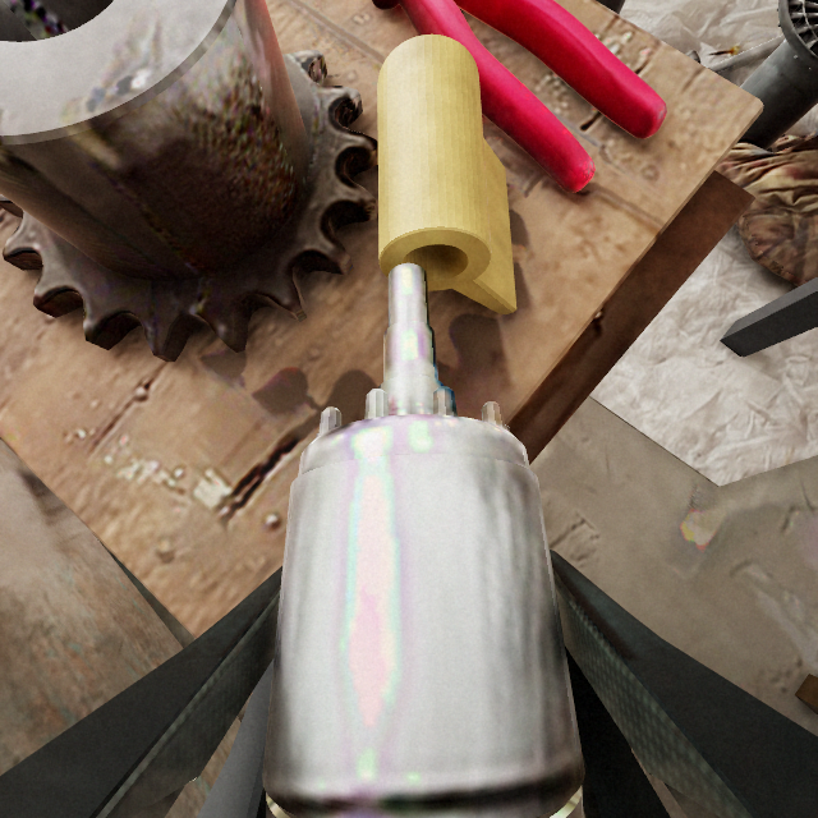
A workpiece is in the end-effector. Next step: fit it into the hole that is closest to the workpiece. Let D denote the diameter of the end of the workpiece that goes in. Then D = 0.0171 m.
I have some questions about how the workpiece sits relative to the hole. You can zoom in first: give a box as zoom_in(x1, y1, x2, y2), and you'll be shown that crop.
zoom_in(250, 140, 540, 430)
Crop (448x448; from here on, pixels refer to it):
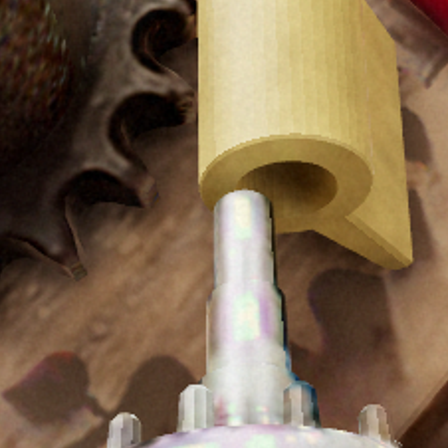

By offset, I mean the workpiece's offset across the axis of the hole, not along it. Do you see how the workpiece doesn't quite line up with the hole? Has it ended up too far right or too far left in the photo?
It's ended up too far left.

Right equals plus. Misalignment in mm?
-8.0 mm

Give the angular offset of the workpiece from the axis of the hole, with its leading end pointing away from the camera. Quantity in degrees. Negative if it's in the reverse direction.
13

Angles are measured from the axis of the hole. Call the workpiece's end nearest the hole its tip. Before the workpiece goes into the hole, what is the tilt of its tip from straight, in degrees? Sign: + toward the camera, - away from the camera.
-13°

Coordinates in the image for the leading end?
[243, 208]

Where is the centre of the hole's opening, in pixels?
[286, 191]

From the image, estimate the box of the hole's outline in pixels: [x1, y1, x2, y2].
[234, 160, 338, 218]

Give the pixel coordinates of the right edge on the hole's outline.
[338, 189]

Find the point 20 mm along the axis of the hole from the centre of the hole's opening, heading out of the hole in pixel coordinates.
[290, 291]

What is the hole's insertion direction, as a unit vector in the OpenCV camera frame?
[-0.02, -0.98, 0.20]

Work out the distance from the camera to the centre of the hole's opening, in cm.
12.6 cm

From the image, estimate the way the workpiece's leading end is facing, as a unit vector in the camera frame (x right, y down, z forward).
[-0.03, -0.91, 0.42]

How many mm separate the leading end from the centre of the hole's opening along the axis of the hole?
3.3 mm

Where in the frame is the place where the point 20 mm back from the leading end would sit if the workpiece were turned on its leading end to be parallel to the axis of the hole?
[246, 310]

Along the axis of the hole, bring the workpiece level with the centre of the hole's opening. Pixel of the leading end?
[243, 192]
